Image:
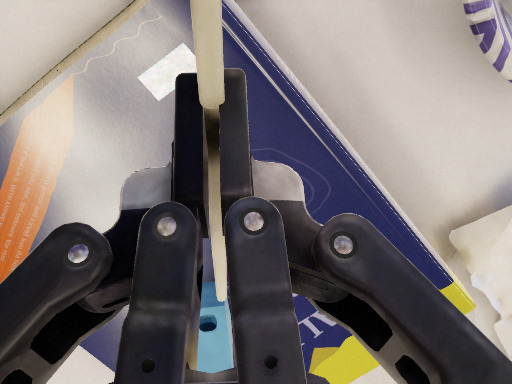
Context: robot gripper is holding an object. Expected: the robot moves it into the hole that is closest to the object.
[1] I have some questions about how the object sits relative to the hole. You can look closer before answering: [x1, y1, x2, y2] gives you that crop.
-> [170, 270, 270, 370]
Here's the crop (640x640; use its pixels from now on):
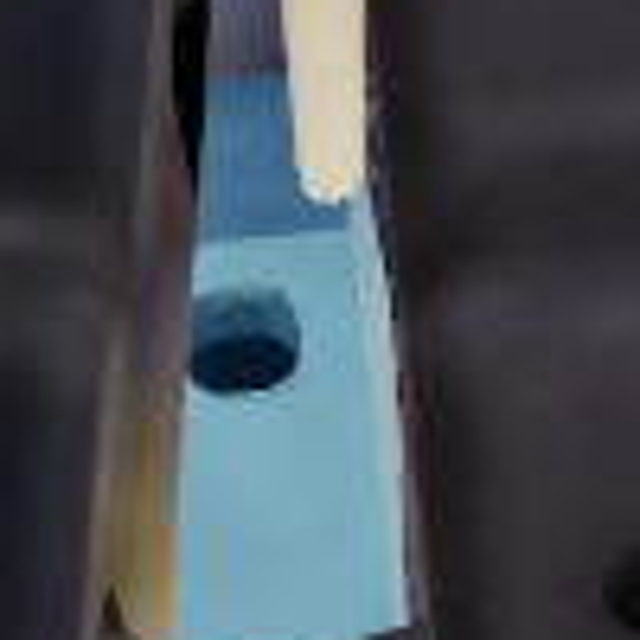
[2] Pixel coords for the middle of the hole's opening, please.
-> [240, 338]
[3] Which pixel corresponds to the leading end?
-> [331, 181]
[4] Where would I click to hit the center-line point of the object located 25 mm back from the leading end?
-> [324, 49]
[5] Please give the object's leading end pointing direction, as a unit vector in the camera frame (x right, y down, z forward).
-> [-0.03, 0.49, 0.87]
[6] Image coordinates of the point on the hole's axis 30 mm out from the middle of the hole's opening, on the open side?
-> [232, 211]
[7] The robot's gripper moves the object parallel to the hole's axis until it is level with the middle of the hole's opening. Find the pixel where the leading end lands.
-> [330, 253]
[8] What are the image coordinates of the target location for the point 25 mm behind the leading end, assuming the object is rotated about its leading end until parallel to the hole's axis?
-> [333, 58]
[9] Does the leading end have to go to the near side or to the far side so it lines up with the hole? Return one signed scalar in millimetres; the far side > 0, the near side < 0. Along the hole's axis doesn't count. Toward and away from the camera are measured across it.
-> -6
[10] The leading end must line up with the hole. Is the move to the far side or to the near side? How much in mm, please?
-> near side, 6 mm
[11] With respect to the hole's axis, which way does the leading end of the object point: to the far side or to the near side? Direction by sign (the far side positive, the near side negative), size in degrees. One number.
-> -1
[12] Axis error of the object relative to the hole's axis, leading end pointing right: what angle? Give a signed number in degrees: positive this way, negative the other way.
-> 1
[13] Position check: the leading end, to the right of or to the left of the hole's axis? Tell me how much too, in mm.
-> right, 7 mm
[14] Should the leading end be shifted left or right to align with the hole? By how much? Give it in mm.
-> left, 7 mm
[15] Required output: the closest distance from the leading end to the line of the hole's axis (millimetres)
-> 9 mm
